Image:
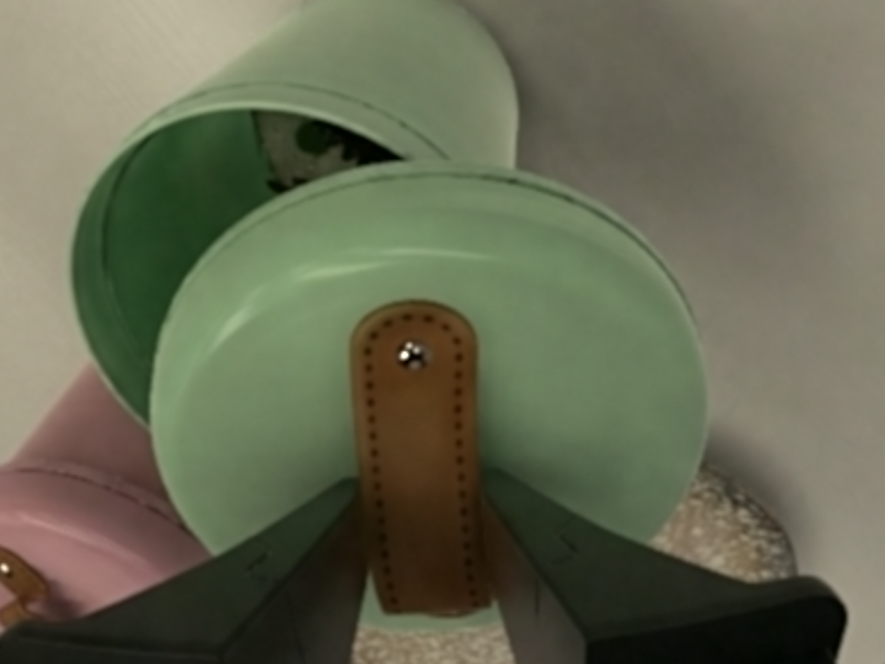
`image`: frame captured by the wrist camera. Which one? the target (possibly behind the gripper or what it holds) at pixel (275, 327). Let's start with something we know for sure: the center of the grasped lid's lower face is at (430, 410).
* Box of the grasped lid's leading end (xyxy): [158, 160, 696, 575]
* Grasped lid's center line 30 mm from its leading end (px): (436, 517)
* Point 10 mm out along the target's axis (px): (263, 352)
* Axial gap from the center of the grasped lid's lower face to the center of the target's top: 14 mm
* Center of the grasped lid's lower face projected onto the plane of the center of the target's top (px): (436, 372)
